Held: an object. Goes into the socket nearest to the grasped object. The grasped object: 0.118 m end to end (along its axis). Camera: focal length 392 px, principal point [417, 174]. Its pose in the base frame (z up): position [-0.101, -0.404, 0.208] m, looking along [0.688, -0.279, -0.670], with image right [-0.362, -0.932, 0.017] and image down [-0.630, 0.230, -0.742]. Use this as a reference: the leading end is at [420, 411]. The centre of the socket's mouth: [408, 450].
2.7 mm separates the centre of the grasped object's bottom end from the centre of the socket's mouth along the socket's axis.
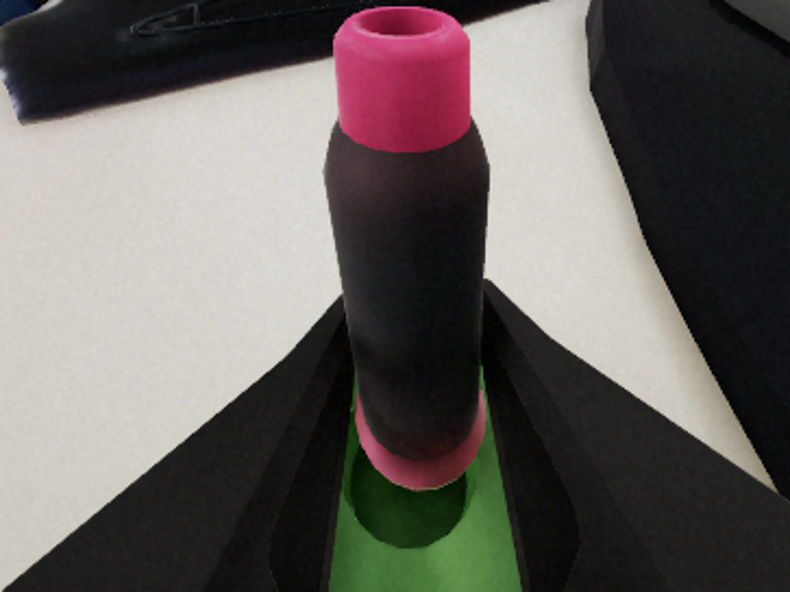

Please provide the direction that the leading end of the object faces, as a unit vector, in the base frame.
[-0.09, 0.00, -1.00]

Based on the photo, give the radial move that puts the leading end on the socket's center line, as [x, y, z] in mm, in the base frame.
[-7.8, 6.8, 0.0]

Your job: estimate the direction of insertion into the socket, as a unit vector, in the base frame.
[0.00, 0.00, -1.00]

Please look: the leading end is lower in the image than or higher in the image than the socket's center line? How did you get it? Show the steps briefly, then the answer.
Leading end at [420, 411], socket at [408, 450]
Gap along the axis ≈ 2.7 mm
Pushed straight in, it lands at [420, 414]
Its miss has a component of 36.5 px toward the top of the picture
Scale that way ≈ 3.75 px/mm
Offset = 36.5 / 3.75 = 9.7 mm
Answer: Higher

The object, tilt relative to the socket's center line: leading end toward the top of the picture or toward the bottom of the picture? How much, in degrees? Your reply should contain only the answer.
5° down

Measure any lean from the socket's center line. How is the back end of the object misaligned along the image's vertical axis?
Tilted up

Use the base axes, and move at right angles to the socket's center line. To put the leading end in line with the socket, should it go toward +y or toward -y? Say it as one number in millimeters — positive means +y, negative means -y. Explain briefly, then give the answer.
Move to the right ≈ -3.5 mm, along [-0.36, -0.93, 0.00]
Move toward the bottom of the picture ≈ 9.7 mm, along [-0.93, 0.36, 0.00]
y: -3.5 × -0.93 + 9.7 × 0.36 = 6.7 mm
Answer: 6.7

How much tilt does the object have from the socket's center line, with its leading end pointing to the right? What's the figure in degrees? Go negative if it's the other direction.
2

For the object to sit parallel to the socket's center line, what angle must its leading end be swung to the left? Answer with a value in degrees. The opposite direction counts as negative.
2
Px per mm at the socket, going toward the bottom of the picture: 4.0
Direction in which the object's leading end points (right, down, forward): [0.01, 0.80, 0.61]
